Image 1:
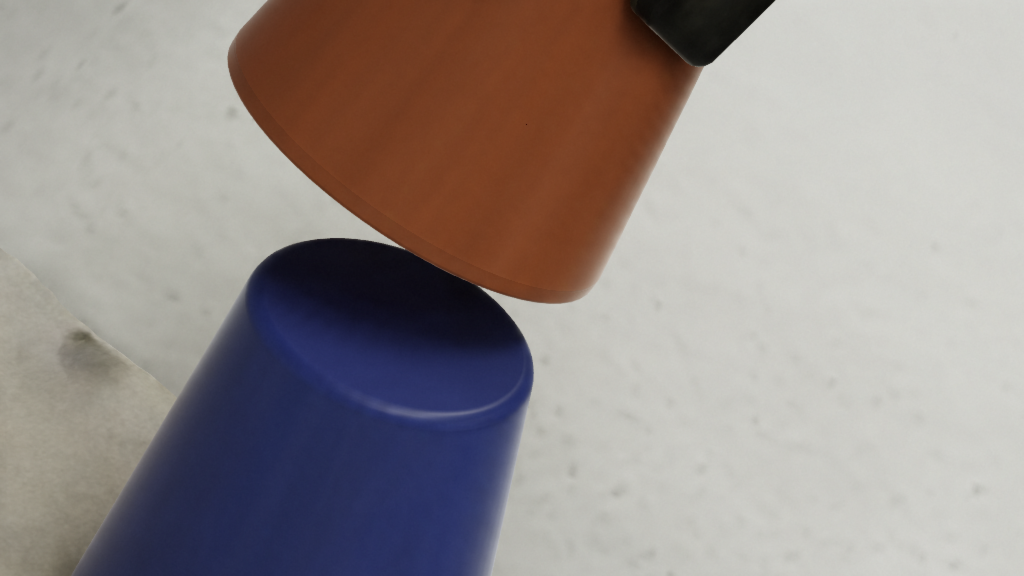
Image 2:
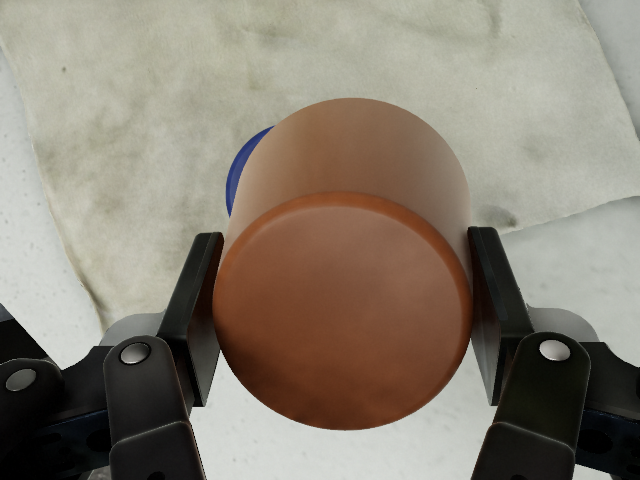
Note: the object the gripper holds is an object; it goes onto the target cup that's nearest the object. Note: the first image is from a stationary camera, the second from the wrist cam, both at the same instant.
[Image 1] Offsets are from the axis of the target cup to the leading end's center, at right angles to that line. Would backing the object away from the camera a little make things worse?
Yes
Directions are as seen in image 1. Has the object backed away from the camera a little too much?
Yes
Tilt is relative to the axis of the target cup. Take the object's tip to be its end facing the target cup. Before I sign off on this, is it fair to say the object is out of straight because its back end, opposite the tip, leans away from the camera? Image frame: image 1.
Yes
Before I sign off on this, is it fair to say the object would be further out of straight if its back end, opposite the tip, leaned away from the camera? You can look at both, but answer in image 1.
Yes
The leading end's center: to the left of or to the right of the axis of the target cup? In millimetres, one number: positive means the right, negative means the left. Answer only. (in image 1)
-7.2
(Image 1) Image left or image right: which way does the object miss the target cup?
Image left
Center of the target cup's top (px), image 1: (394, 323)
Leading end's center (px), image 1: (411, 166)
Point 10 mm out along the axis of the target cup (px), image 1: (411, 278)
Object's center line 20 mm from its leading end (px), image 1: (472, 78)
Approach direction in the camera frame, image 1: [-0.32, 0.79, 0.52]
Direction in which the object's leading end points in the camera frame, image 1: [-0.55, 0.77, 0.33]
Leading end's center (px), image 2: (351, 216)
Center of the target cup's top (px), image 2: (295, 192)
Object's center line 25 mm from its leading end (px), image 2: (349, 238)
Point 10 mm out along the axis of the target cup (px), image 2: (291, 190)
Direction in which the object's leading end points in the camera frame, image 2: [0.08, -0.30, 0.95]
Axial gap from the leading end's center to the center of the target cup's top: 18.3 mm
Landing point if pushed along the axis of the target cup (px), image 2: (352, 217)
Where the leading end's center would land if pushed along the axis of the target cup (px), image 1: (380, 247)
